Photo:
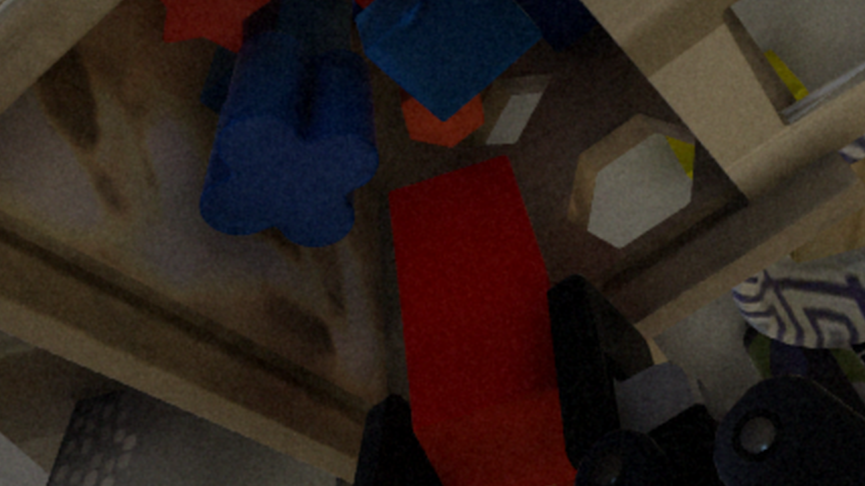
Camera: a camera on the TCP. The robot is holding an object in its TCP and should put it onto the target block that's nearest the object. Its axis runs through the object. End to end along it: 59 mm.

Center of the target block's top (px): (444,114)
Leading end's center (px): (462,214)
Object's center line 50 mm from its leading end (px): (503,406)
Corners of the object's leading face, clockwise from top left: (385,188), (506,151), (532,238), (422,272)
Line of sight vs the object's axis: 43.8°
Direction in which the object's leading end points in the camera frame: [-0.18, -0.52, 0.84]
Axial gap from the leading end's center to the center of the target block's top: 52 mm
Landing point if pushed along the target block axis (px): (438,94)
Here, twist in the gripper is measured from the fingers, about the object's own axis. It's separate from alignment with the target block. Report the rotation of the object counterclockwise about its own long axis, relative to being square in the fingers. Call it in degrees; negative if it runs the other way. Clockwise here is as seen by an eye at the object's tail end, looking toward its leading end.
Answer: -24.8
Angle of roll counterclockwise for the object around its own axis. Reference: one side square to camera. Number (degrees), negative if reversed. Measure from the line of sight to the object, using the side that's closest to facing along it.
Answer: 5.9
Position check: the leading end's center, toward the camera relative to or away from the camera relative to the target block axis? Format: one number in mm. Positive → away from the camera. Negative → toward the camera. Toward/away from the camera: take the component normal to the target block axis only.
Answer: -8
